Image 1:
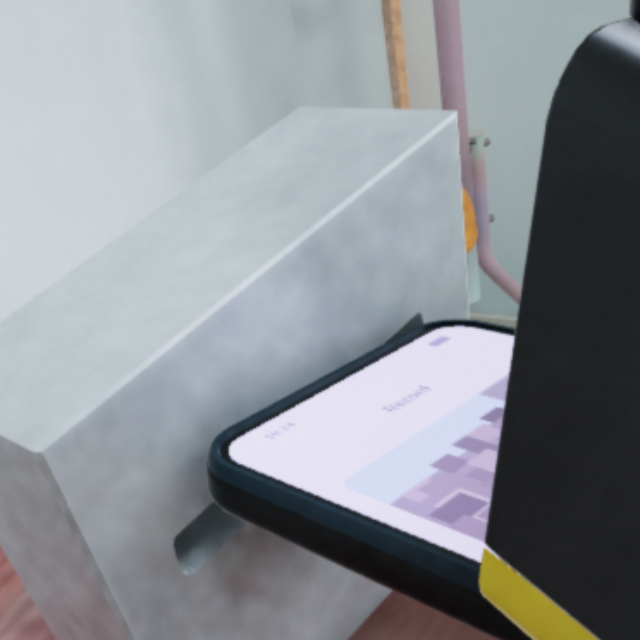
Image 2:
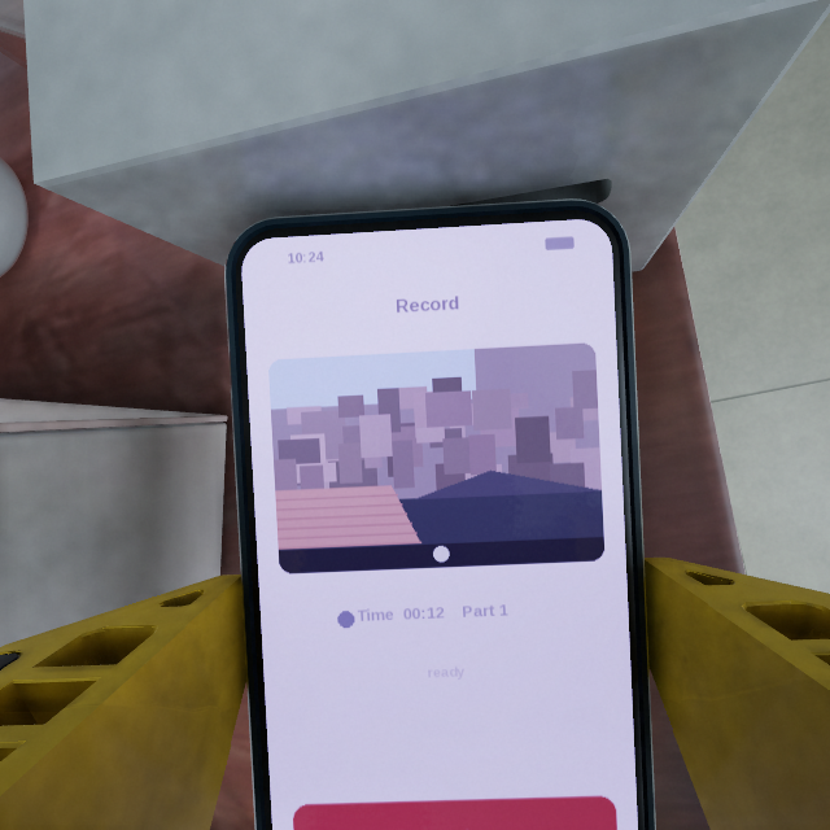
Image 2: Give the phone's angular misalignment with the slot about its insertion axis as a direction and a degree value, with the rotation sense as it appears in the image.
clockwise 14 deg
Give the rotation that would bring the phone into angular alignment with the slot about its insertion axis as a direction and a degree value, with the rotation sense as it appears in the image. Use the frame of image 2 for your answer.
anticlockwise 14 deg
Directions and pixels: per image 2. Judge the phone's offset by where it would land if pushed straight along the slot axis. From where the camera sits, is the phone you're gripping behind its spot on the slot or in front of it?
In front
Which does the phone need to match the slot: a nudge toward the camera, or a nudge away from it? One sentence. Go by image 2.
It needs a nudge away from the camera.
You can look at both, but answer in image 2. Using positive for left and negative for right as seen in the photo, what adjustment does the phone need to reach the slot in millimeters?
+2 mm
